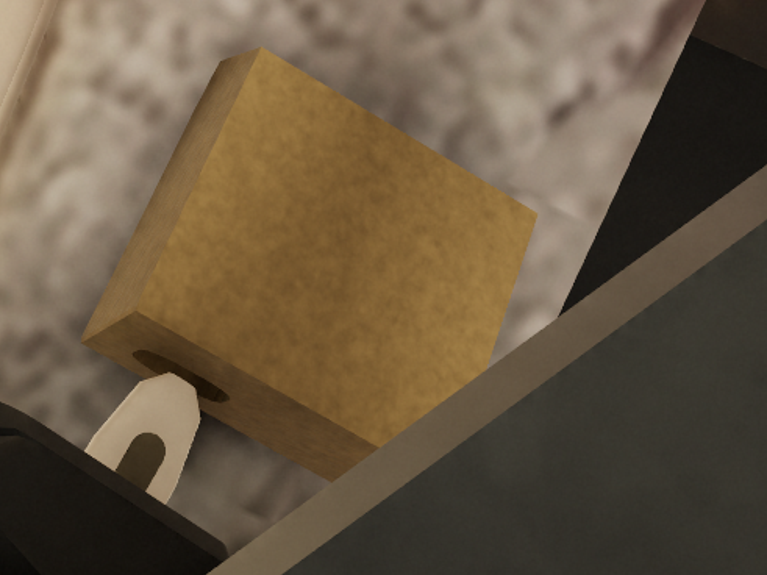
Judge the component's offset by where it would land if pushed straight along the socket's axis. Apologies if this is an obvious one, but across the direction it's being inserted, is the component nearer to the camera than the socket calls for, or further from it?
nearer
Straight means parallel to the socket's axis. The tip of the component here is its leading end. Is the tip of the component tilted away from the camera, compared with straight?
No
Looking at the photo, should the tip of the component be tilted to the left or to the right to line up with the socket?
To the left.
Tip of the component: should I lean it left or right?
Left.
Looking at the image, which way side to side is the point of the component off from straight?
Right
